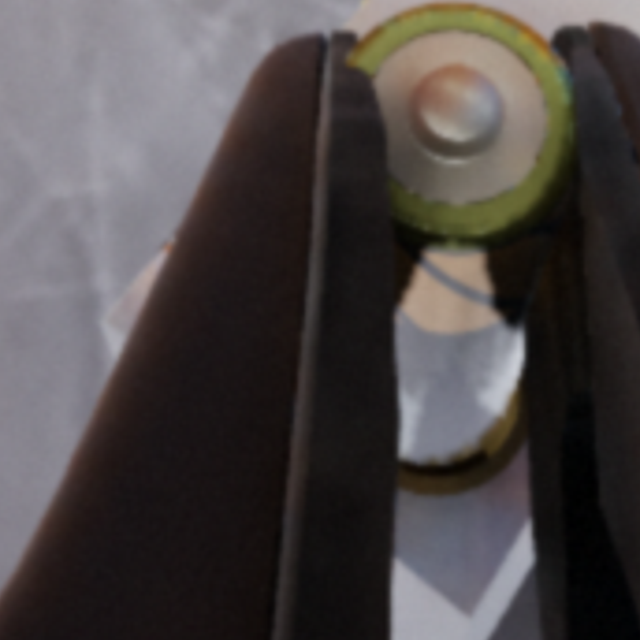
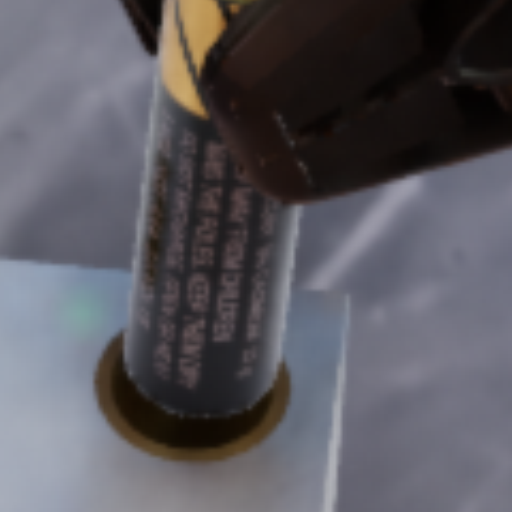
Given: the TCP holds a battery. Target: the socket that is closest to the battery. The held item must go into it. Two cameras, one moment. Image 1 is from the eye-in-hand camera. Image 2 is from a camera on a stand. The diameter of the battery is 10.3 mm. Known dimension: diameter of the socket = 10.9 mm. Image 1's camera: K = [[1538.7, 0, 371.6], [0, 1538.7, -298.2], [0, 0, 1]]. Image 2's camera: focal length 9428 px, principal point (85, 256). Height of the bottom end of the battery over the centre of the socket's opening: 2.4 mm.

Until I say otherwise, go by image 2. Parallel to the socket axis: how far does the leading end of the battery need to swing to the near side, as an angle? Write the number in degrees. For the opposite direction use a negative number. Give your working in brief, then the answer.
Leading end at (200, 363)
20 mm back along its center line: (224, 169)
If it were straight, that would be at (211, 171)
The difference has a component of 3.3 px to the far side
At about 11.97 px/mm, that's 3.3 / 11.97 = 0.3 mm
Its tail end leans asin(0.3 / 20) = 1° that way, so its leading end points to the near side
Answer: -1
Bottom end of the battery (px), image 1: (431, 378)
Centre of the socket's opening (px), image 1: (434, 383)
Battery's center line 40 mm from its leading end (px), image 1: (453, 143)
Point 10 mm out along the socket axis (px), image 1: (440, 334)
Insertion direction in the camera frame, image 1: [0.00, 0.63, 0.77]
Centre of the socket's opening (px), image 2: (192, 384)
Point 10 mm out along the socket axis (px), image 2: (197, 290)
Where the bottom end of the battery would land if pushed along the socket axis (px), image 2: (199, 386)
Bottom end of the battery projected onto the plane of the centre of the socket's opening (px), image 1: (429, 389)
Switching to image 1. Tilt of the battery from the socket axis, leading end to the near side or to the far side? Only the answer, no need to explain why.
Far side
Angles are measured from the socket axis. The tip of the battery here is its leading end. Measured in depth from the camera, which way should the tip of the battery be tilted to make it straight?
Toward the camera
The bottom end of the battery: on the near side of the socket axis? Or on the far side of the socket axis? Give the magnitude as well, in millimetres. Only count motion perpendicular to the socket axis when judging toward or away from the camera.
Near side, 0.4 mm
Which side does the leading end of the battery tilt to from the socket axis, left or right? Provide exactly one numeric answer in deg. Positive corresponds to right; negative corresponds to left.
0
